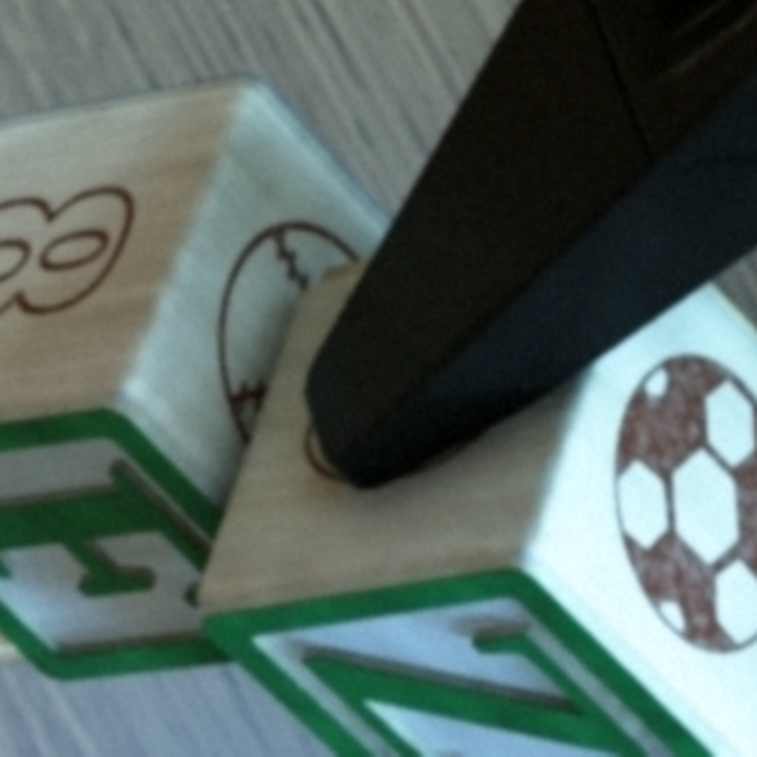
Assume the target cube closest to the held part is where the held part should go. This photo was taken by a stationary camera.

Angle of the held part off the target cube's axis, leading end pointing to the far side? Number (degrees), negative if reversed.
0

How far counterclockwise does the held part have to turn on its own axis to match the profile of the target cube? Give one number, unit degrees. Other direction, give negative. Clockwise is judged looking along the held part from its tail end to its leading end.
-1

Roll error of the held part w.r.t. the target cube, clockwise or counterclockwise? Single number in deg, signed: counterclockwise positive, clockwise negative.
1

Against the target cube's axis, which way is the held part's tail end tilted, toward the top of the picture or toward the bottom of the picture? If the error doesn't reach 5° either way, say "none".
none

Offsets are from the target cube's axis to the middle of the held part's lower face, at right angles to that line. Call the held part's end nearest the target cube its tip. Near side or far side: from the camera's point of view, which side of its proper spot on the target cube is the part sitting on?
Far side

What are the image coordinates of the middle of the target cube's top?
(310, 357)

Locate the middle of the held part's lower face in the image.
(369, 559)

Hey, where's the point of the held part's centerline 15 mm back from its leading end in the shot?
(536, 531)

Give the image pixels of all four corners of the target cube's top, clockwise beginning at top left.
(254, 62), (491, 316), (366, 653), (116, 402)

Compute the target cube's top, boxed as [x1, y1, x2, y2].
[116, 62, 491, 653]

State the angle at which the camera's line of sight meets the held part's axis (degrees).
51°

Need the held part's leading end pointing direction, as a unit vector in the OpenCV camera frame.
[-0.75, 0.18, 0.63]

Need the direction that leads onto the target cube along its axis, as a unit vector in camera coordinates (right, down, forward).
[-0.75, 0.16, 0.64]

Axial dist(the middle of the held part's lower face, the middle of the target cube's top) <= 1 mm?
Yes

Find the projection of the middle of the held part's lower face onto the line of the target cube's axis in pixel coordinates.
(320, 356)

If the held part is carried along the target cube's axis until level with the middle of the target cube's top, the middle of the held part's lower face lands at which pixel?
(358, 560)

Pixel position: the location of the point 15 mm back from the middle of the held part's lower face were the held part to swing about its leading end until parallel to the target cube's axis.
(536, 535)

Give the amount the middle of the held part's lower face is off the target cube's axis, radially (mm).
14.7 mm
